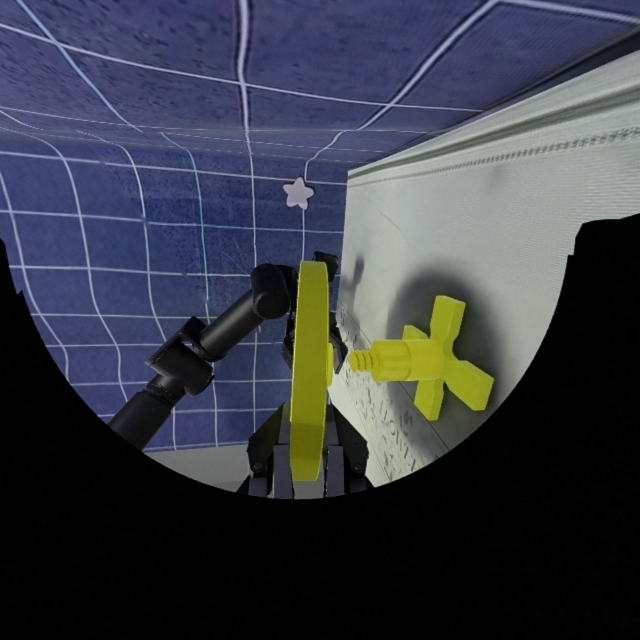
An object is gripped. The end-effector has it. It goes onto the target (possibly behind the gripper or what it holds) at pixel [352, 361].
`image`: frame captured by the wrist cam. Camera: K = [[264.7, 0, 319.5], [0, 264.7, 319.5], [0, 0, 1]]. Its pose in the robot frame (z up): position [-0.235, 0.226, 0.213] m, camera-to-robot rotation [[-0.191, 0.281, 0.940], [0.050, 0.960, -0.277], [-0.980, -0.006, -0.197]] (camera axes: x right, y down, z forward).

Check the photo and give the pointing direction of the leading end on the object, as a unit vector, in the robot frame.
[-0.11, 0.08, -0.99]
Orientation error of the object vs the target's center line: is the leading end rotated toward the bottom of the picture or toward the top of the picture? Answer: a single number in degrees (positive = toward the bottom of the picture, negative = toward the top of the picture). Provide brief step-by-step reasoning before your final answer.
Leading end at [330, 364]
30 mm back along its center line: [299, 363]
If it were straight, that would be at [300, 365]
The difference has a component of 2.2 px toward the top of the picture
At about 1.06 px/mm, that's 2.2 / 1.06 = 2.1 mm
Its back end leans asin(2.1 / 30) = 4° that way, so its leading end points toward the bottom of the picture
=> 4
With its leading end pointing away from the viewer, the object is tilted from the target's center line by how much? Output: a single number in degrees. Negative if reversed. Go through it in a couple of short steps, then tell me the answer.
If it were straight, the object would be seen about 76° from end-on
It's seen about 83° from end-on
Its back end leans 83 - 76 = 7° away from the viewer, so its leading end points toward the viewer
=> -7
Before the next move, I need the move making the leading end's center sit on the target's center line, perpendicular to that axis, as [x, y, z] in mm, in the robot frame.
[-5.4, -1.9, 0.0]
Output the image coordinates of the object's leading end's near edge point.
[333, 364]
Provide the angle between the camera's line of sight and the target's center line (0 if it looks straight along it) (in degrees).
72
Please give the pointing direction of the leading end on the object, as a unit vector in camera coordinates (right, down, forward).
[1.00, 0.05, 0.07]
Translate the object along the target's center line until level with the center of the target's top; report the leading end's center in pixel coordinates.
[350, 364]
